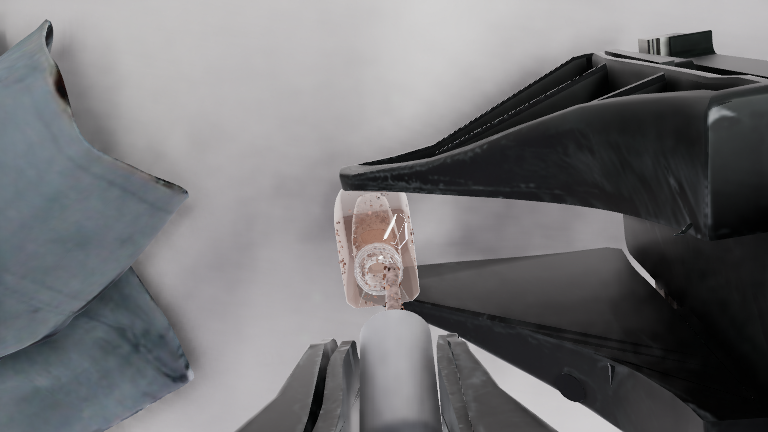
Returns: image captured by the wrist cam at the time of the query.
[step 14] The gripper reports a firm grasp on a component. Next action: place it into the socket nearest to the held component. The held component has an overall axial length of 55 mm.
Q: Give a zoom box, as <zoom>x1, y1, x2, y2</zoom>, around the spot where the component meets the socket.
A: <zoom>310, 200, 450, 340</zoom>
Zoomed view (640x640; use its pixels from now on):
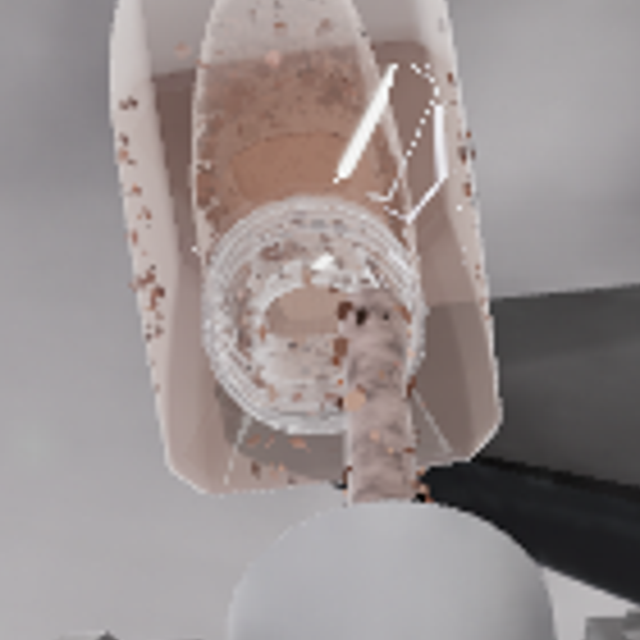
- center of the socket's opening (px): [315, 343]
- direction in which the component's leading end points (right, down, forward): [-0.03, -0.52, 0.85]
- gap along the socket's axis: 2.9 mm
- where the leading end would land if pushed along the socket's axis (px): [368, 293]
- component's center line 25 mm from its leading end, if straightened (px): [385, 492]
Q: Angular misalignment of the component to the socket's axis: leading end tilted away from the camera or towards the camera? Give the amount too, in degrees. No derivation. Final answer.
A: towards, 17°
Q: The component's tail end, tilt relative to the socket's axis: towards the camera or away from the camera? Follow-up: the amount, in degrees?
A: away, 17°
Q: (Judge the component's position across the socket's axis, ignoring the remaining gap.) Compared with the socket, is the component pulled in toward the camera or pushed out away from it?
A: Pulled in
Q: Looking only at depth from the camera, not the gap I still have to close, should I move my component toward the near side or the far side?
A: Toward the far side.
